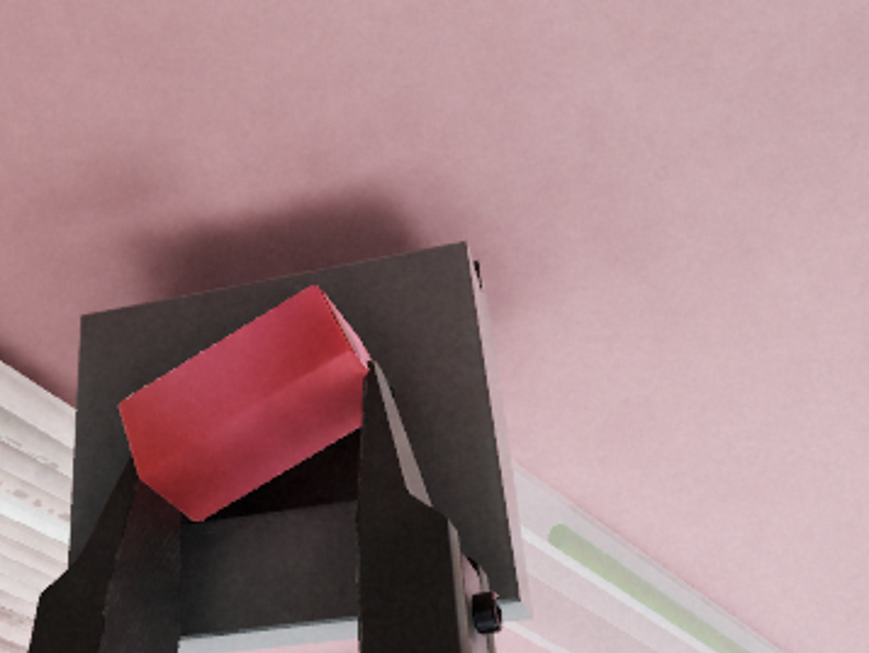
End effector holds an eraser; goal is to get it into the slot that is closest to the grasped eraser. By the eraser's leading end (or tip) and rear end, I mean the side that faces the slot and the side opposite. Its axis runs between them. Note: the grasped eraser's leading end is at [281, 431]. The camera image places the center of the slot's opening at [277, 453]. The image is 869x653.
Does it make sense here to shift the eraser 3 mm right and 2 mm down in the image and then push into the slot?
Not yet. That move goes the wrong way. Tilt the eraser's rear end 7.1° right and 8.0° down in the image, pivoting on its leading end. Twist it 21.5° clockwise, as seen from its rear end. Move the eraser 3 mm left and 2 mm down in the image. Then slide it straight in.

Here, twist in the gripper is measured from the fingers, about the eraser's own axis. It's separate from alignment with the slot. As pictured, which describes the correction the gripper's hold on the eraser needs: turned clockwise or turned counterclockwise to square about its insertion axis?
It needs to be turned clockwise.

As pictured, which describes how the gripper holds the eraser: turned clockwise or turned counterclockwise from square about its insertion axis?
It's held turned counterclockwise from square.

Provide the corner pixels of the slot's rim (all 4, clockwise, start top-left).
[162, 417], [392, 379], [404, 493], [161, 527]

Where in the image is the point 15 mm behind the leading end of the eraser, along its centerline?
[241, 393]

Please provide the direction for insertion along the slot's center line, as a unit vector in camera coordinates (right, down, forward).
[0.25, 0.40, 0.88]

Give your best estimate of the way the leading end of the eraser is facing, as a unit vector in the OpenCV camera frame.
[0.37, 0.50, 0.78]

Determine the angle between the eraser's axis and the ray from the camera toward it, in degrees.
35.9

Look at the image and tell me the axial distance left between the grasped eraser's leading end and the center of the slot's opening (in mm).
7

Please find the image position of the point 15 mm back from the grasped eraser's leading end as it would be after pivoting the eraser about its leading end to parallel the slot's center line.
[251, 404]

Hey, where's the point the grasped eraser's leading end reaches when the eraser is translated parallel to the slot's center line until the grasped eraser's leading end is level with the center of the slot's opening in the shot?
[292, 441]
